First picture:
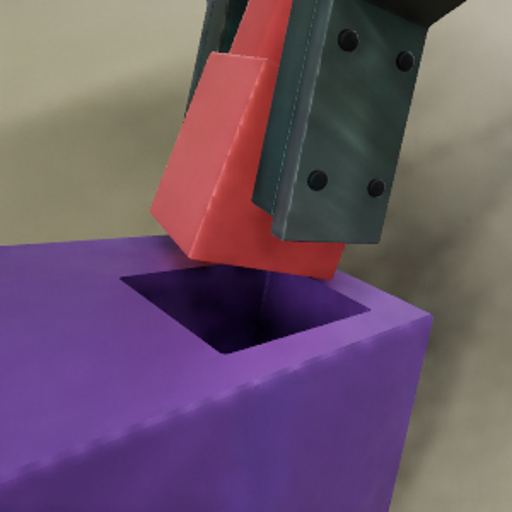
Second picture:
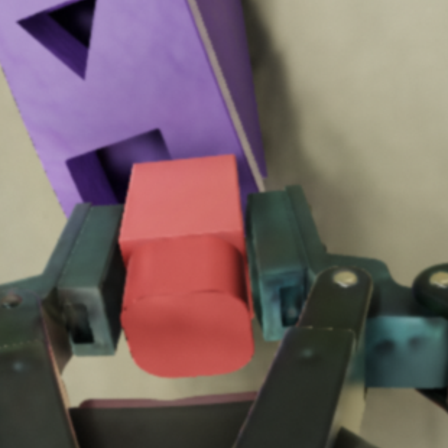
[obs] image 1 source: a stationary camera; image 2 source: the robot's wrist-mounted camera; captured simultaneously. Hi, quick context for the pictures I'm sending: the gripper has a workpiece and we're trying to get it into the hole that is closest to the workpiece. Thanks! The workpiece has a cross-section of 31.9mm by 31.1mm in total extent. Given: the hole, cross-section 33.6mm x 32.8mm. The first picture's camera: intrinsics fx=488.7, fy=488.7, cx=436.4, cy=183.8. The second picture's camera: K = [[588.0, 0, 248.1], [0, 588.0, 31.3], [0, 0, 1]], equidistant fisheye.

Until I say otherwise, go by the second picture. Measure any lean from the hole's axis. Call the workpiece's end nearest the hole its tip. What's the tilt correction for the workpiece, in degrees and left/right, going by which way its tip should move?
4° right
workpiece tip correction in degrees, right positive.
4
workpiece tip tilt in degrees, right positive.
-4
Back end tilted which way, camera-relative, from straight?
Away from the camera.
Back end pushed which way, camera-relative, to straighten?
Toward the camera.
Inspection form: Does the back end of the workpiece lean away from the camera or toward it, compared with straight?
The back end leans 10° away from the camera.
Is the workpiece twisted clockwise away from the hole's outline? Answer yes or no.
Yes
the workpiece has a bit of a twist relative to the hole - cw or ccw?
cw
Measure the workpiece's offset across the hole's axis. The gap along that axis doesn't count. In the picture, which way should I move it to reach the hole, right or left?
left
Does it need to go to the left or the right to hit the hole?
left
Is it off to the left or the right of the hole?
right
